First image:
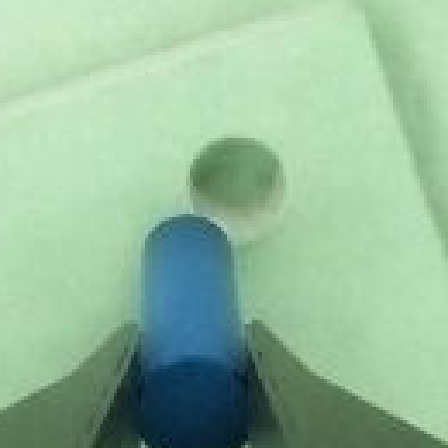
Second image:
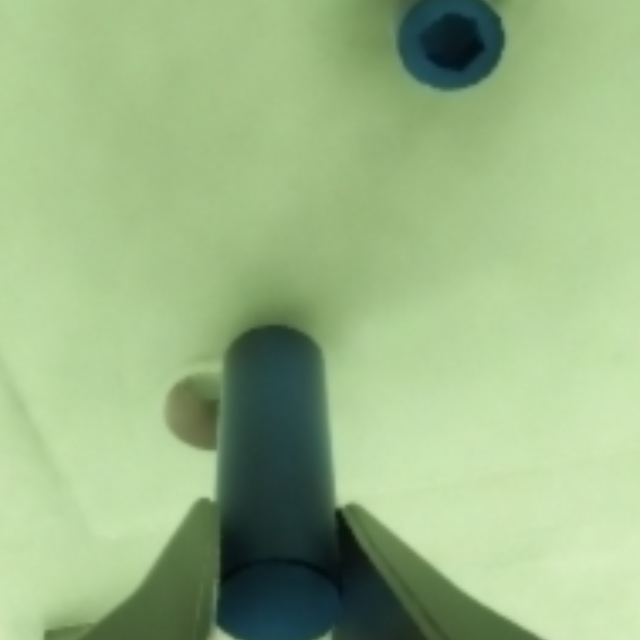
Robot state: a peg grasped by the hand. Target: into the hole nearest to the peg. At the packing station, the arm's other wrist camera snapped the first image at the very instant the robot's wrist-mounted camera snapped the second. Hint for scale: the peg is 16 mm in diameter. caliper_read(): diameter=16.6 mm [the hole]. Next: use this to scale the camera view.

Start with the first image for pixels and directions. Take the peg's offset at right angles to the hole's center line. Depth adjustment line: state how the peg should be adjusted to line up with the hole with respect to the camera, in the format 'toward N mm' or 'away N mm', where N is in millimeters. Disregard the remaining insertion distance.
toward 11 mm
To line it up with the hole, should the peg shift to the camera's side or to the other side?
the camera's side
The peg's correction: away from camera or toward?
Toward the camera.
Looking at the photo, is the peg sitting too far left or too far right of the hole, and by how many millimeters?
Too far left, 10 mm
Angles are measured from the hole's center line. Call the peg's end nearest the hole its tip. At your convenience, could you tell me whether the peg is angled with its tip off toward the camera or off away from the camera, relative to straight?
Toward
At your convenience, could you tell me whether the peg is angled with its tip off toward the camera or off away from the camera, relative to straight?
Toward
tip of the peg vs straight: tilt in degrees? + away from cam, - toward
-3°
